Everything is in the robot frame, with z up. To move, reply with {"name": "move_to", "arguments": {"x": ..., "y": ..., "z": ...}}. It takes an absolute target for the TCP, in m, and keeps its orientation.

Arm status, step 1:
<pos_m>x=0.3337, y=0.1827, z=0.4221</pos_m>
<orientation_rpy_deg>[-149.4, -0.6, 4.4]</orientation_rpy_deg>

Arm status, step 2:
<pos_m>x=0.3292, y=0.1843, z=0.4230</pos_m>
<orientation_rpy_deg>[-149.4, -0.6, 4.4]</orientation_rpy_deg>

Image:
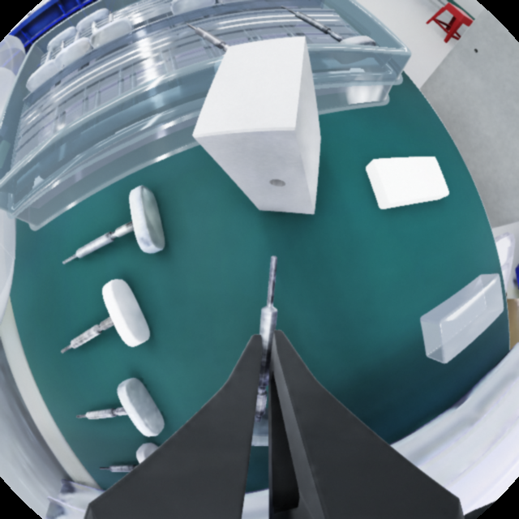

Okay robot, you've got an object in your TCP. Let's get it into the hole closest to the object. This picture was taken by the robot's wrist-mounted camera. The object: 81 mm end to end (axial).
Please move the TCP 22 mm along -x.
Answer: {"name": "move_to", "arguments": {"x": 0.3072, "y": 0.1843, "z": 0.4230}}
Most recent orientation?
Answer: [-149.4, -0.6, 4.4]
